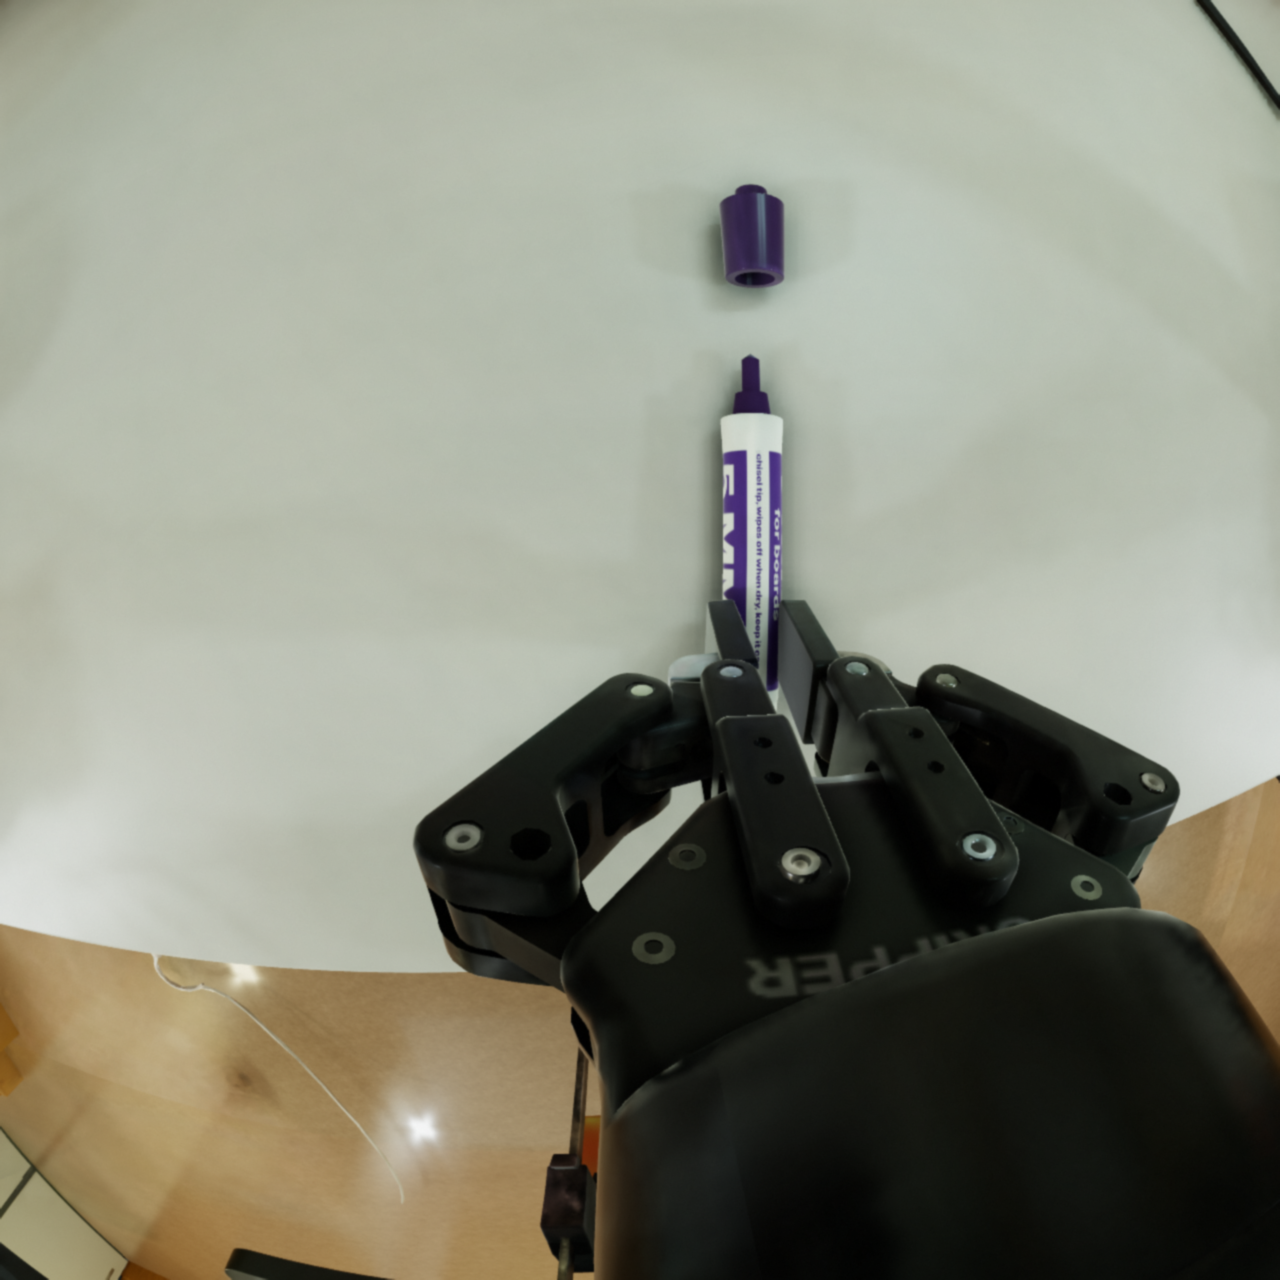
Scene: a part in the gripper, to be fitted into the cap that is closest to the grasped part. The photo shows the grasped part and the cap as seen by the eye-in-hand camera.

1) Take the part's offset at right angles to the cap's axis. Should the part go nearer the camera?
Yes
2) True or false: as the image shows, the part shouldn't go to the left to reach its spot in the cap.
True
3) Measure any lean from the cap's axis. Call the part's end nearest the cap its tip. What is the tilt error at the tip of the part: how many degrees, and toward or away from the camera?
4° away from the camera
